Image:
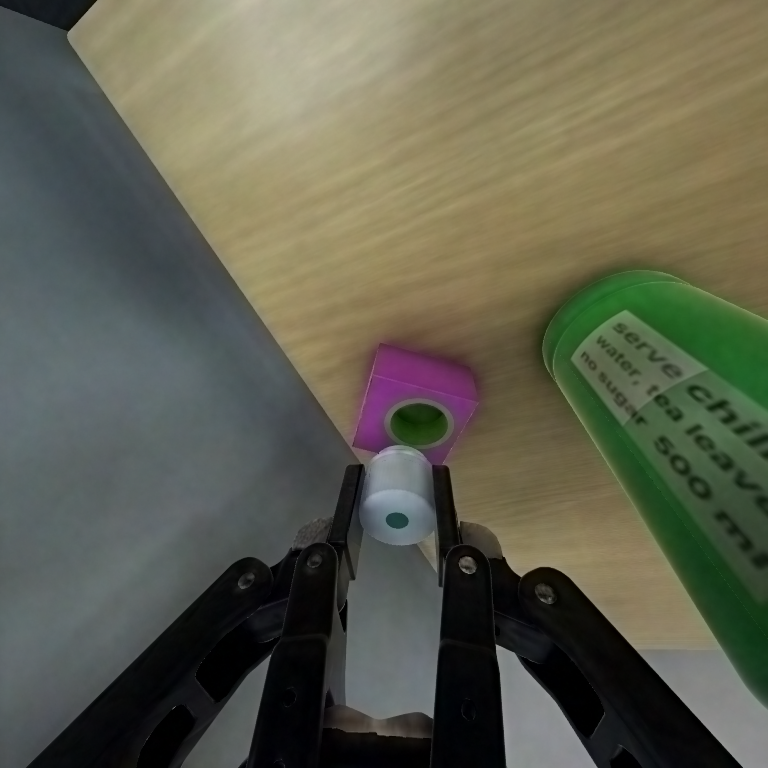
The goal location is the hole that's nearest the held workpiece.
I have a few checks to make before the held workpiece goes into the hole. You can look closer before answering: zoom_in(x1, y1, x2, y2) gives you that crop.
zoom_in(280, 320, 530, 570)
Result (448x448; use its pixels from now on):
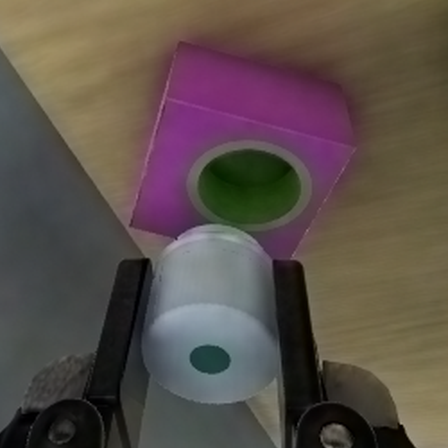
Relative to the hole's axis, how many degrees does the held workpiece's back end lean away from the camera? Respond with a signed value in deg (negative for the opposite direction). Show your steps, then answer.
Leading end at [216, 264]
20 mm back along its center line: [212, 326]
If it were straight, that would be at [212, 336]
The difference has a component of 8.5 px towards the camera
At about 2.56 px/mm, that's 8.5 / 2.56 = 3.3 mm
Its back end leans asin(3.3 / 20) = 9° that way, so its leading end points away from the camera
Final answer: -9
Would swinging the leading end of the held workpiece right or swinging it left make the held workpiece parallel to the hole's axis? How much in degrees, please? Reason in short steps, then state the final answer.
Leading end at [216, 264]
20 mm back along its center line: [212, 326]
If it were straight, that would be at [212, 336]
The difference has a component of 0.1 px right
At about 4.47 px/mm, that's 0.1 / 4.47 = 0.0 mm
Its back end leans asin(0.0 / 20) = 0° that way
Final answer: 0°
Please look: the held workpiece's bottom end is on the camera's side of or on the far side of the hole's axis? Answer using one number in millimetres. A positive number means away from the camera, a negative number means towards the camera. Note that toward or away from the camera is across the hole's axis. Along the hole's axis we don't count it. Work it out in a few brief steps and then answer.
Leading end at [216, 264], hole at [248, 188]
Gap along the axis ≈ 32.4 mm
Pushed straight in, it lands at [222, 177]
Its miss has a component of 10.0 px towards the camera
Scale that way ≈ 2.41 px/mm
Offset = 10.0 / 2.41 = 4.1 mm
Final answer: -4.1
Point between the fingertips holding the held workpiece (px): [214, 285]
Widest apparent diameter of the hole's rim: 104 px
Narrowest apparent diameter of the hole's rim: 75 px
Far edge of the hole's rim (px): [246, 224]
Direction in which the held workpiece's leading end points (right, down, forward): [0.10, -0.45, 0.89]
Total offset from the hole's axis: 9.1 mm
